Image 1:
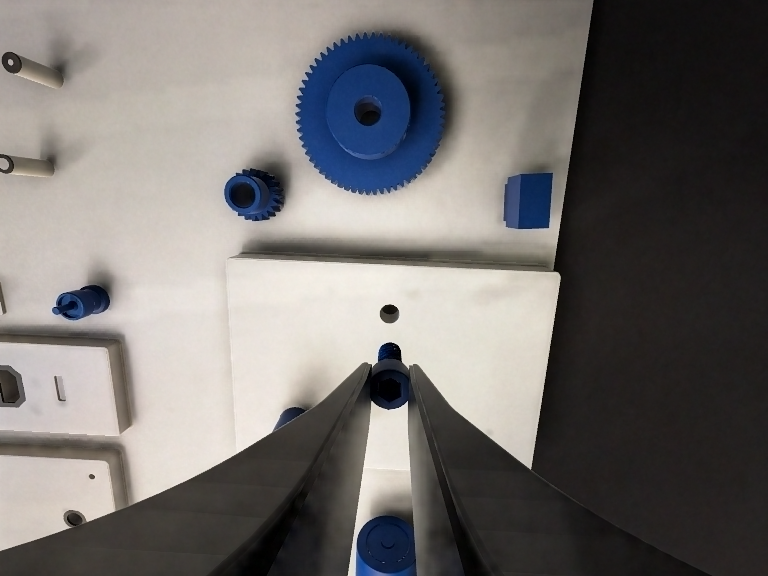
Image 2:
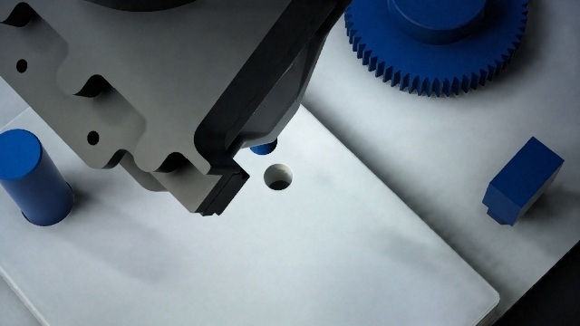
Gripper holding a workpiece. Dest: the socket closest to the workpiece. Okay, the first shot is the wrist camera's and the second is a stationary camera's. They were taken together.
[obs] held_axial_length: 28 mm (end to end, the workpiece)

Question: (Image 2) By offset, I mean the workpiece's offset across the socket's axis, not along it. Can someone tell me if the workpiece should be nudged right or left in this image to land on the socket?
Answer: It should be nudged right.
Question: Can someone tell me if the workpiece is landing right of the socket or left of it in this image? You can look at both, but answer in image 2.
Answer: It's landing left of it.
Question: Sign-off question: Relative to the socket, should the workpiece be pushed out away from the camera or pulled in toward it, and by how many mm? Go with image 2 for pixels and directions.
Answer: Out away from the camera, 3.1 mm
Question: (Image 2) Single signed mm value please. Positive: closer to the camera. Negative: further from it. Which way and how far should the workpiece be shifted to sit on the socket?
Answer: -3.1
